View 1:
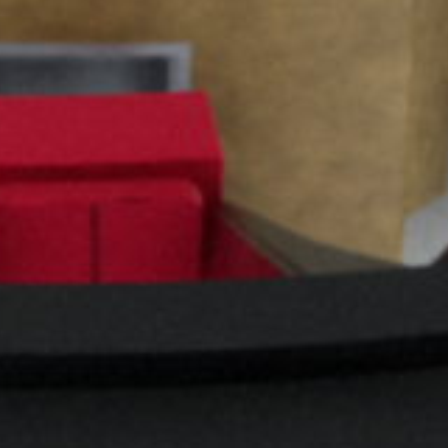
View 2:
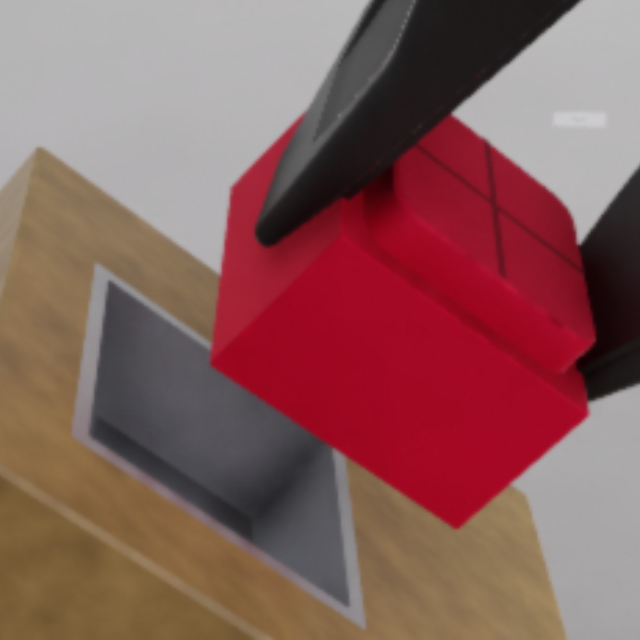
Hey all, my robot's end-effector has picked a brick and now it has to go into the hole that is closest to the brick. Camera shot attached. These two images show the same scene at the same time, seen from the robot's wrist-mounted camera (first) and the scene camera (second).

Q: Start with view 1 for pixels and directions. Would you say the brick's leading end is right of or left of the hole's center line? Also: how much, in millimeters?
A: right, 3 mm
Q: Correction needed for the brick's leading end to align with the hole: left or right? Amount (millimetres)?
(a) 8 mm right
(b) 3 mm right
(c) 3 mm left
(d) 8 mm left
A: c
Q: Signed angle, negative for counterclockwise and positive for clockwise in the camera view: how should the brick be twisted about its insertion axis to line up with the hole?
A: 1.9°
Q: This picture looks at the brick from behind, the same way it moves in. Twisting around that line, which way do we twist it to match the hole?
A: Clockwise.
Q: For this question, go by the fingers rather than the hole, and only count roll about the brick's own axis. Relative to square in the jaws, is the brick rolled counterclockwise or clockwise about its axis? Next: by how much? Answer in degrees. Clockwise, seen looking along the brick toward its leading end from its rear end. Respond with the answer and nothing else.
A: counterclockwise, 0.8 degrees
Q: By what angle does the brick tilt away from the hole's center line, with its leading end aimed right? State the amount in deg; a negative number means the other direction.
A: 0.6
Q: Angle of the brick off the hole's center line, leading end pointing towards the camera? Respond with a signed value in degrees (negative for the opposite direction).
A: 8.8
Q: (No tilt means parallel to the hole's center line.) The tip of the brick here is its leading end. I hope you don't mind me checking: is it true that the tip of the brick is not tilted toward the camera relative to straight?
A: No
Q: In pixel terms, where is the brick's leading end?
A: (91, 193)
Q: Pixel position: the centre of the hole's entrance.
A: (68, 156)
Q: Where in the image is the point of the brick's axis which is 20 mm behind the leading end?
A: (95, 272)
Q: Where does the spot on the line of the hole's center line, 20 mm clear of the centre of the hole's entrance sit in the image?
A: (69, 206)
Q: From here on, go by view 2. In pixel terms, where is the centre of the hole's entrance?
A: (223, 435)
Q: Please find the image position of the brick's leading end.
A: (338, 351)
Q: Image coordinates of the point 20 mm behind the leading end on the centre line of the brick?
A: (467, 229)
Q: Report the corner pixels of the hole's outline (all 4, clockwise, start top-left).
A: (108, 279), (331, 435), (350, 609), (88, 435)
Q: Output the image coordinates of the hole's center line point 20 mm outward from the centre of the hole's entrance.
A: (346, 302)
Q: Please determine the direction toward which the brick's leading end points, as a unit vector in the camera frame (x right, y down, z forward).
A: [-0.68, 0.66, 0.32]
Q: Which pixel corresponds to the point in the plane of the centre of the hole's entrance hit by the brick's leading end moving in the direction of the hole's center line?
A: (246, 450)
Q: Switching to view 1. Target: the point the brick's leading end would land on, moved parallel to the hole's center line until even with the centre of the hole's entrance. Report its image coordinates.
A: (88, 156)
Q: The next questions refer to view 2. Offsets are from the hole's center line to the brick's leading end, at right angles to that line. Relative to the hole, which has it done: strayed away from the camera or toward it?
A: away
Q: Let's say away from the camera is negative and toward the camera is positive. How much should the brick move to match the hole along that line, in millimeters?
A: +1 mm
